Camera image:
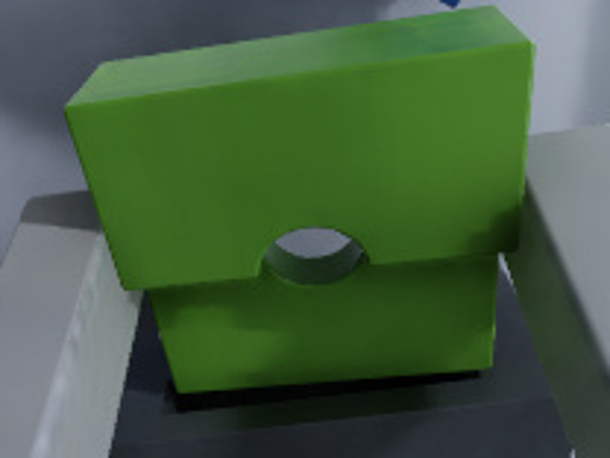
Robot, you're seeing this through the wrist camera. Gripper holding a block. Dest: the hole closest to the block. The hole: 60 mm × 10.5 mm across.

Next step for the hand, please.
Swing the block's back end 2 degrees away from the camera, pivoting on its leading end. Turn it 3 degrees counterclockwise, as seen from its back end. Shift the block 3 mm left and 2 mm toward the camera. Then guide it straight in.
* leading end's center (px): [329, 365]
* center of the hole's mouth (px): [315, 379]
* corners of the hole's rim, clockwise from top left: [167, 380], [466, 344], [481, 378], [160, 415]
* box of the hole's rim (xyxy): [160, 344, 481, 415]
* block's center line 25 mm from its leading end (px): [315, 254]
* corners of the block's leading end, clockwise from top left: [184, 361], [481, 335], [493, 369], [176, 394]
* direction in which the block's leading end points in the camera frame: [0.15, 0.80, 0.58]
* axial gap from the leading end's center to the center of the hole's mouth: 1 mm
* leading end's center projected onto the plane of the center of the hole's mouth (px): [330, 370]
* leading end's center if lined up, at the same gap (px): [314, 374]
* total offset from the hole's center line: 4 mm
